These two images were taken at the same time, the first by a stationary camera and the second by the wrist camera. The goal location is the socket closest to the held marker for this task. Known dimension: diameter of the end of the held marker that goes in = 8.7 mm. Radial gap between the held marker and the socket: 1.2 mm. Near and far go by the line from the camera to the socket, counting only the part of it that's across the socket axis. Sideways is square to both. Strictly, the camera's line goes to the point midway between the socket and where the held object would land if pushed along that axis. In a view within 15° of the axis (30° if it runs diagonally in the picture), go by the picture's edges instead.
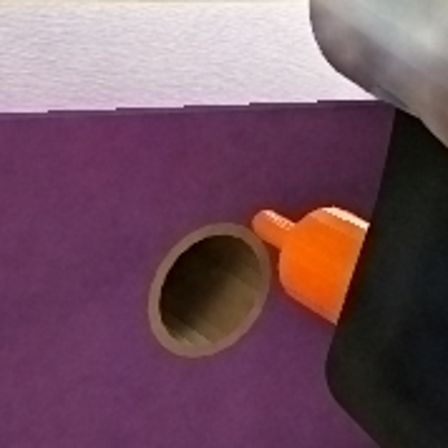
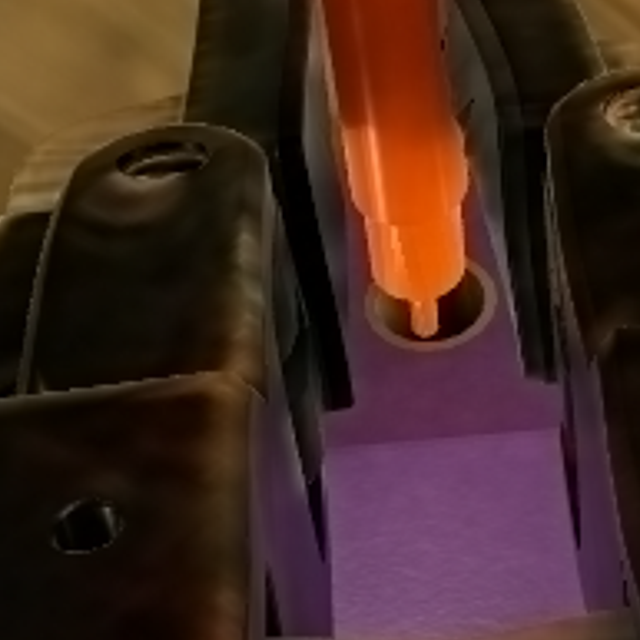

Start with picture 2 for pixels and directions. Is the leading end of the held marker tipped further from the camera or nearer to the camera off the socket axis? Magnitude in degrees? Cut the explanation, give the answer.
1 degree further

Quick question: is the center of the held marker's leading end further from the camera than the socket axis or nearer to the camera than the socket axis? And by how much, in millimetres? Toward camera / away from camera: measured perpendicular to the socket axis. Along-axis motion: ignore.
8.8 mm nearer

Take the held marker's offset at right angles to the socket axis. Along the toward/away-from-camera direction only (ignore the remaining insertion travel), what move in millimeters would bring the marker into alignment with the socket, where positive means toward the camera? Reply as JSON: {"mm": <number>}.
{"mm": -8.8}

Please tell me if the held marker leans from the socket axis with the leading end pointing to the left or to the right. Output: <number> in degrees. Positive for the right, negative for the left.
0
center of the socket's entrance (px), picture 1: (211, 290)
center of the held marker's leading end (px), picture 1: (258, 219)
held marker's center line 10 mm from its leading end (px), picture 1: (326, 257)
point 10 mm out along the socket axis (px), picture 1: (273, 331)
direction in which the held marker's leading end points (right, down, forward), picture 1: [-0.60, -0.33, 0.73]
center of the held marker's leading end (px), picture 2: (426, 332)
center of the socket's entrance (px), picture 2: (430, 300)
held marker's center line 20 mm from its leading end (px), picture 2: (405, 184)
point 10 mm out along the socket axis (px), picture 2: (420, 231)
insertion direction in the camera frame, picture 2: [0.15, 0.77, 0.62]
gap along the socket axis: 5.1 mm
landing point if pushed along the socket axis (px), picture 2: (431, 367)
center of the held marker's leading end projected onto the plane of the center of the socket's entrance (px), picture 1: (226, 201)

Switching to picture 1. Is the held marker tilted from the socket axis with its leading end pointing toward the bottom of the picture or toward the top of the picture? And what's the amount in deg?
1 degree down
